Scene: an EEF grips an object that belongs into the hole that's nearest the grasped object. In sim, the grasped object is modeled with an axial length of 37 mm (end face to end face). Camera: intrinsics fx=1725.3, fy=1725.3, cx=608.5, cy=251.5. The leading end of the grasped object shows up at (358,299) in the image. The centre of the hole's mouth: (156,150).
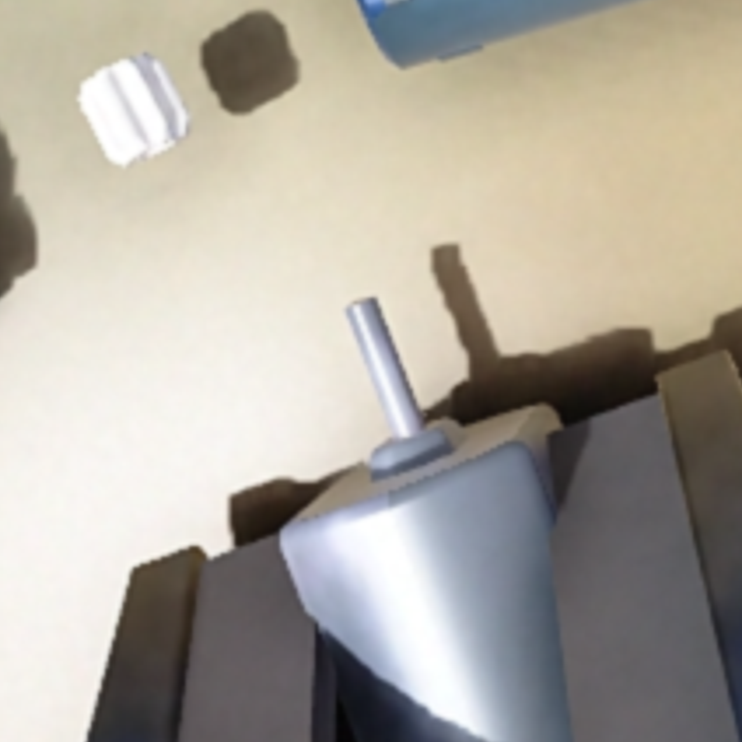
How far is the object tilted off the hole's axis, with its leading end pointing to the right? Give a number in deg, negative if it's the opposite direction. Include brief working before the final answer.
Leading end at (358,299)
20 mm back along its center line: (485,625)
If it were straight, that would be at (519,610)
The difference has a component of 38.0 px to the left
At about 17.71 px/mm, that's 38.0 / 17.71 = 2.1 mm
Its rear end leans asin(2.1 / 20) = 6° that way, so its leading end points to the right
Final answer: 6

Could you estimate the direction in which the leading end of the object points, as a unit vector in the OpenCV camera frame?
[-0.36, -0.93, -0.03]

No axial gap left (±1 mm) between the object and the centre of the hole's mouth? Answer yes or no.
no

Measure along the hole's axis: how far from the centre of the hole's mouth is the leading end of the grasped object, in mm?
12.6 mm

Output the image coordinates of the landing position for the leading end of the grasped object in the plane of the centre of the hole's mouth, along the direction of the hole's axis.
(256,101)
